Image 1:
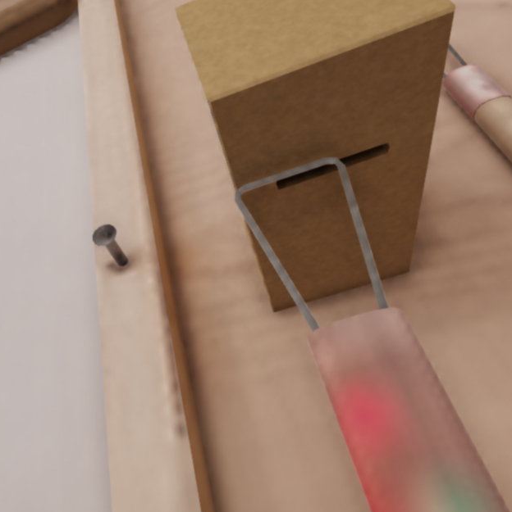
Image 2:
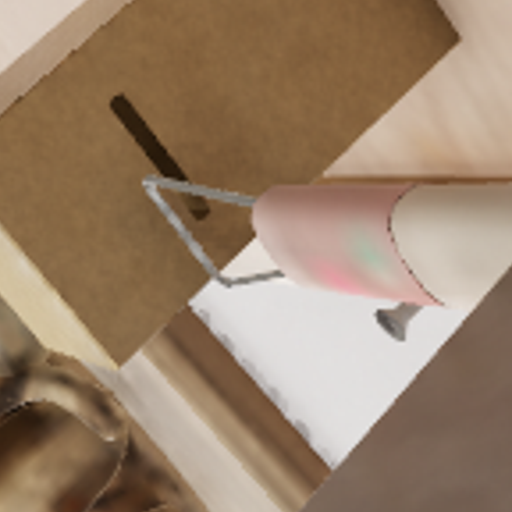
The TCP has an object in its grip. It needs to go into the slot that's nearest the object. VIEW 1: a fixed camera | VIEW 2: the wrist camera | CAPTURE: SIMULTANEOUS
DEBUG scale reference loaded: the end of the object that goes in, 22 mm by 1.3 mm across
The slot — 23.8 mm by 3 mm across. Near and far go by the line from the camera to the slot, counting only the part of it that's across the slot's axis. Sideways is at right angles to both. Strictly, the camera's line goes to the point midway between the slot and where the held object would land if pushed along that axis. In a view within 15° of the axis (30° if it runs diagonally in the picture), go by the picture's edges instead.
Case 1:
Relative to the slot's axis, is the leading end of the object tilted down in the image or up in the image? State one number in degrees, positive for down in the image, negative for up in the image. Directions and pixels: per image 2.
0
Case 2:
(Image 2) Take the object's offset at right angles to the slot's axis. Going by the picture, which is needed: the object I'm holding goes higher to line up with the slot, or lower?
higher
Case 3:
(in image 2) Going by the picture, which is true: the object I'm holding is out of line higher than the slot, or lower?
lower
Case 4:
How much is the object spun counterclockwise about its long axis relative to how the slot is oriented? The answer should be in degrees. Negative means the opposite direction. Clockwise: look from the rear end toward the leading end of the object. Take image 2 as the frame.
0
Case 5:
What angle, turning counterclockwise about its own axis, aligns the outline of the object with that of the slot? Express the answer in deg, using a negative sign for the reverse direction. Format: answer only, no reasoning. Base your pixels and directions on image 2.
0
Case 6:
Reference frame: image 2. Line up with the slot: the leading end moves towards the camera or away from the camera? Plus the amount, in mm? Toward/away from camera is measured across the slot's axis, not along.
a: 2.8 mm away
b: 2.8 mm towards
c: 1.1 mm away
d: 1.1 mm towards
b
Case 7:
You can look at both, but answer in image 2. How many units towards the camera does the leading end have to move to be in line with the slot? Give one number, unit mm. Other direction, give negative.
2.8
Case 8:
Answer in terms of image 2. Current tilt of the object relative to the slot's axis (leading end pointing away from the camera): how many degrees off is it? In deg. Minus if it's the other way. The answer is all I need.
-1
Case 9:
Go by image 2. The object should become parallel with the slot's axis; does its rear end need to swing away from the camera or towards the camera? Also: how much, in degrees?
Towards, 1 degree
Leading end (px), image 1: [283, 172]
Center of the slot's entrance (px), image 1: [331, 166]
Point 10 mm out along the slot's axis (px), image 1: [350, 201]
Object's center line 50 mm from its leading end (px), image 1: [396, 425]
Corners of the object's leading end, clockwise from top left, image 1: [233, 187], [334, 152], [334, 157], [234, 190]
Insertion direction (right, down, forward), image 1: [-0.17, -0.78, 0.61]
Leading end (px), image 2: [181, 231]
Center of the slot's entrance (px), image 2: [160, 158]
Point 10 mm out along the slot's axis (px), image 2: [188, 157]
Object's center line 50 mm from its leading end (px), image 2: [355, 241]
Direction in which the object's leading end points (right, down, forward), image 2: [-0.41, -0.07, 0.91]
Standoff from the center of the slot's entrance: 1.9 mm
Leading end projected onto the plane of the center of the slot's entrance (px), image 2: [176, 231]
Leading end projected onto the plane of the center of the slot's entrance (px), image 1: [280, 166]
